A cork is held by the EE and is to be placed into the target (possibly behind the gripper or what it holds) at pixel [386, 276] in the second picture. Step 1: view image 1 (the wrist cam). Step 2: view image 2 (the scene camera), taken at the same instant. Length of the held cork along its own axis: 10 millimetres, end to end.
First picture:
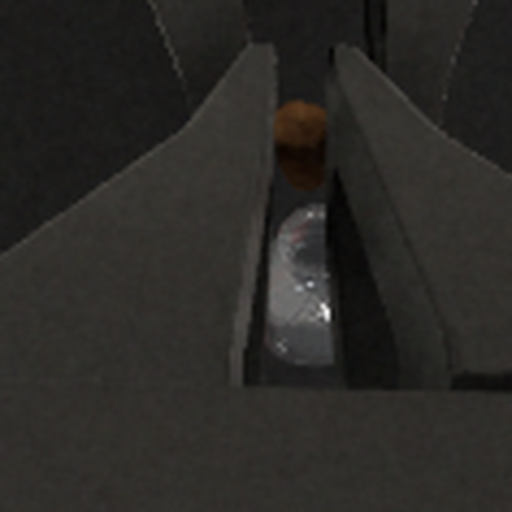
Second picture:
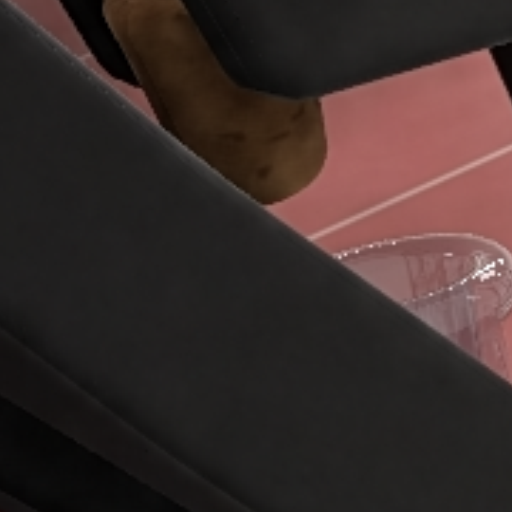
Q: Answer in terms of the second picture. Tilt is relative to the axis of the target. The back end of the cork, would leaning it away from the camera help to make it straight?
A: Yes
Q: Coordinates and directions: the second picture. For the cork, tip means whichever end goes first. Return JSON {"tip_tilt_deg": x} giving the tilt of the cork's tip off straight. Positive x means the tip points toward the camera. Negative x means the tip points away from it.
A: {"tip_tilt_deg": -10}
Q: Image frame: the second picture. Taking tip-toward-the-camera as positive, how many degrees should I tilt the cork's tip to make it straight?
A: 10 degrees
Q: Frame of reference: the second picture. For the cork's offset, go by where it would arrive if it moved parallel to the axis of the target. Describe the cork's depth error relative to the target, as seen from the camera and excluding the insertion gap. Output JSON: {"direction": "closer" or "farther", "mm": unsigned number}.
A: {"direction": "closer", "mm": 3.9}
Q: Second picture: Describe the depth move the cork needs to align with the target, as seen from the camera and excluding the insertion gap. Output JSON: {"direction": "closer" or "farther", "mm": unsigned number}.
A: {"direction": "farther", "mm": 3.9}
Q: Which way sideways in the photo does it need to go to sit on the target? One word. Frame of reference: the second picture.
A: right
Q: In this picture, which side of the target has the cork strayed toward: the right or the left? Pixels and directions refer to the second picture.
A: It has strayed toward the left.
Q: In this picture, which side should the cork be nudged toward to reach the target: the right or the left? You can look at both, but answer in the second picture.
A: It should be nudged toward the right.
